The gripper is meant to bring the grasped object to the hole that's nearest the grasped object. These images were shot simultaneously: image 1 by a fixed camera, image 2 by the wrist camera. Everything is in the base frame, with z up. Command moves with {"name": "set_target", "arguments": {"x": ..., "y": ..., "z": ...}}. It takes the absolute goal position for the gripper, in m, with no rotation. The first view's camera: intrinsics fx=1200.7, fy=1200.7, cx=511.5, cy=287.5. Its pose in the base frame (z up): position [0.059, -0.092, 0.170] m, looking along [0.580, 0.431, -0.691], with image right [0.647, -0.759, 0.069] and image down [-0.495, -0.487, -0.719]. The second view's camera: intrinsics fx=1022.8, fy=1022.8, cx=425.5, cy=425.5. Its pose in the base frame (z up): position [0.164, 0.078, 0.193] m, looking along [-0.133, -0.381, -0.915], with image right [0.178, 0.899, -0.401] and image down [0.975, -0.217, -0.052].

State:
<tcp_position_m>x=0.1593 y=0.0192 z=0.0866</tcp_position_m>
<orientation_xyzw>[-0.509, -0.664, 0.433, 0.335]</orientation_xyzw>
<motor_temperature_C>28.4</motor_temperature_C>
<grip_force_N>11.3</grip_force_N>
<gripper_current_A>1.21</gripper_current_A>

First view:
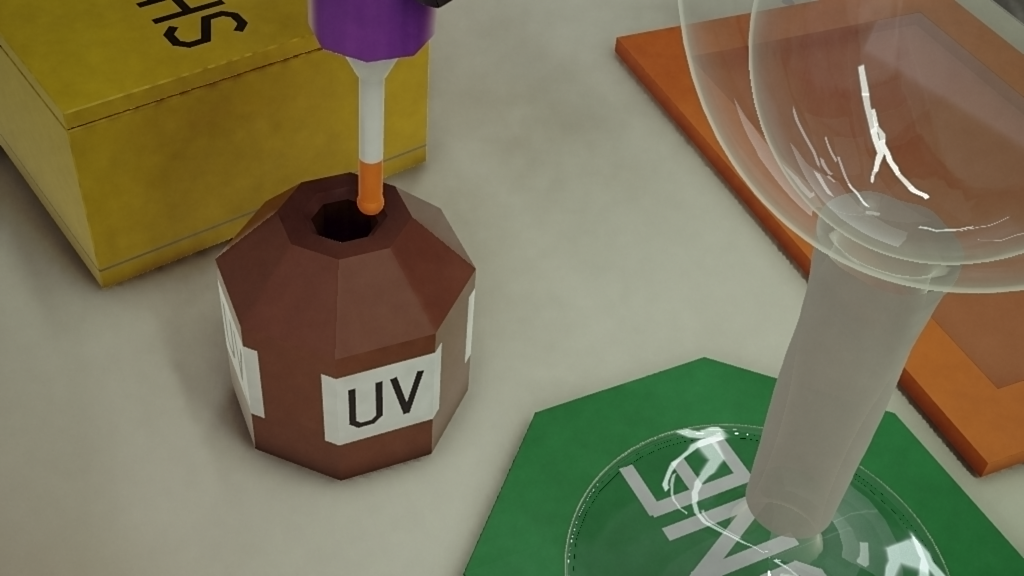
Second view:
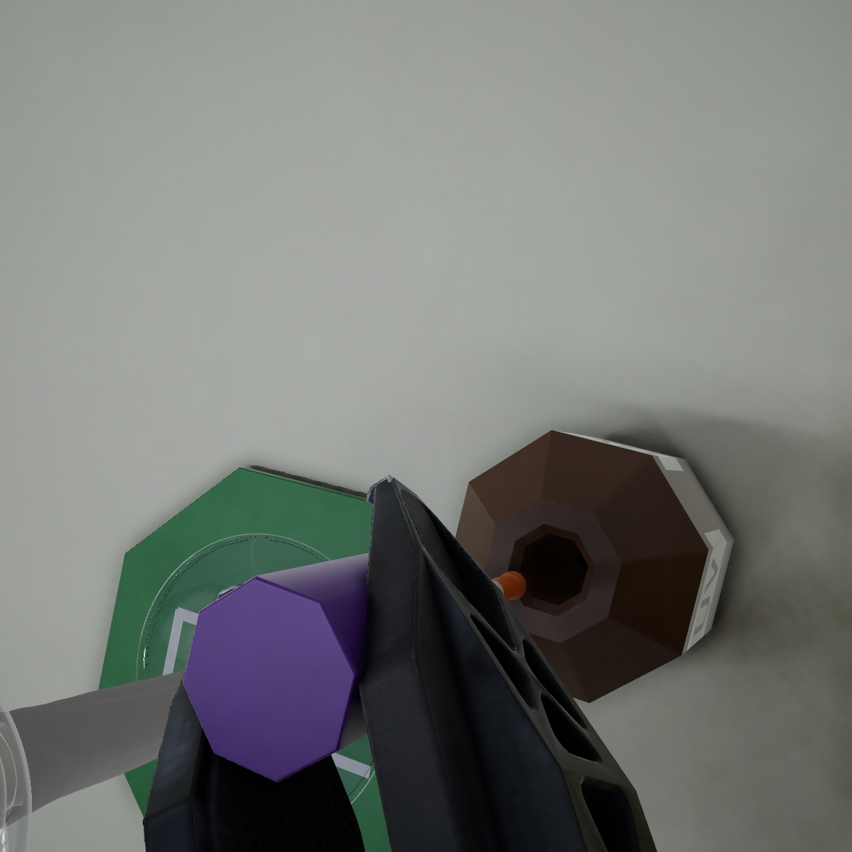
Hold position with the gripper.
{"name": "set_target", "arguments": {"x": 0.1593, "y": 0.0192, "z": 0.0866}}
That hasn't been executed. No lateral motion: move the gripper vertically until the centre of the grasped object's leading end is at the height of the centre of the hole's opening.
{"name": "set_target", "arguments": {"x": 0.1593, "y": 0.0192, "z": 0.0837}}
